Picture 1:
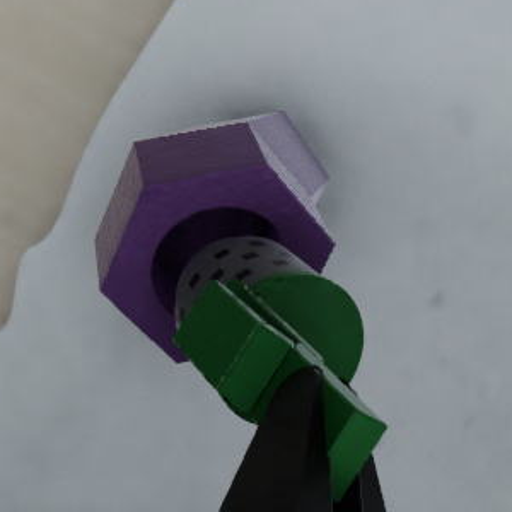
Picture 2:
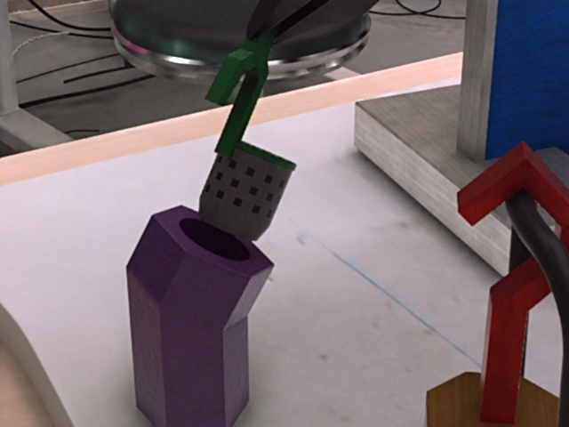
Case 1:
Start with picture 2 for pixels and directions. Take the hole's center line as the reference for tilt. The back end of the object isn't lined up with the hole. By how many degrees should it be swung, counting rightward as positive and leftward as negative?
+5°
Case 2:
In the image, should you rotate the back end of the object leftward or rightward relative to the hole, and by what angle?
Rightward, 5°
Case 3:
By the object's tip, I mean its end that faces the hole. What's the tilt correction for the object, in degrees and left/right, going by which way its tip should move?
5° left
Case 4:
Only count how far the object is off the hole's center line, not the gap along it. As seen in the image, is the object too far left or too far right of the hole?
Too far right
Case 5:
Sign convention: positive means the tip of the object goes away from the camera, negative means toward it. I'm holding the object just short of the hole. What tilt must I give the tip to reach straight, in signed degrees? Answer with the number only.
13
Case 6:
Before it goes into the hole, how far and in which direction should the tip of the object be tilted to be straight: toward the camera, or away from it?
13° away from the camera
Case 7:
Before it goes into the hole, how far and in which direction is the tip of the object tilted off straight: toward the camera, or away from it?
13° toward the camera
